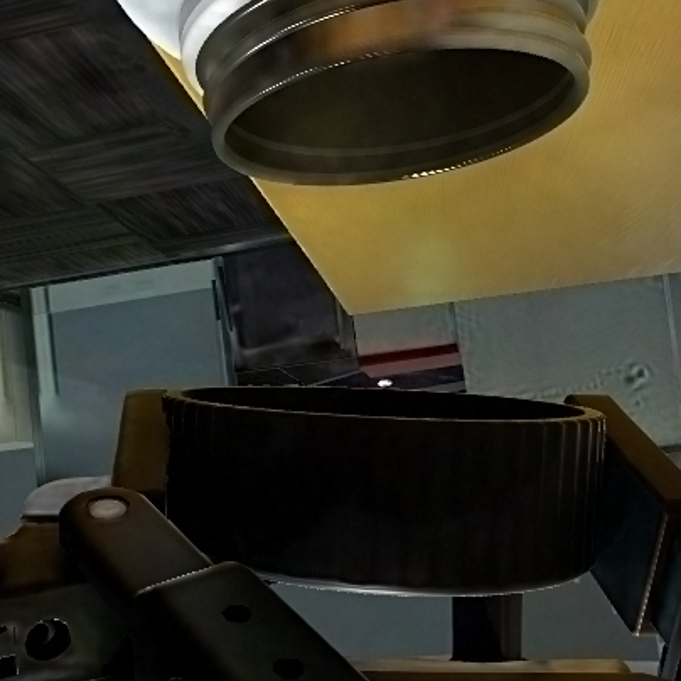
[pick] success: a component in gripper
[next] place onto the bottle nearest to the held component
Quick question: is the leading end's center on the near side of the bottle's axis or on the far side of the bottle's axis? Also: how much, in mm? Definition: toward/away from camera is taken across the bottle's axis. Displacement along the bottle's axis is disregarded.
3.7 mm to the far side

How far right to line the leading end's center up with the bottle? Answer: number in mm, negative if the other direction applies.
+7.6

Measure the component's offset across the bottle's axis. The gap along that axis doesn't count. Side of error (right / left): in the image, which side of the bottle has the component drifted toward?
Left

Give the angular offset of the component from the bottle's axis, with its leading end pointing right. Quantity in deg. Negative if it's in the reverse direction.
+9

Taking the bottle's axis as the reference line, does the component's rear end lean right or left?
left

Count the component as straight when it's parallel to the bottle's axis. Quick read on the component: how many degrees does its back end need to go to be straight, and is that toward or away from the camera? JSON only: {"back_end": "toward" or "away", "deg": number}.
{"back_end": "toward", "deg": 8}
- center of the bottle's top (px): (394, 128)
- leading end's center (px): (375, 399)
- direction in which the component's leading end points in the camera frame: [0.03, -1.00, -0.06]
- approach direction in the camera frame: [-0.09, -0.99, 0.10]
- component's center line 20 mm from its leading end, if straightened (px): (389, 526)
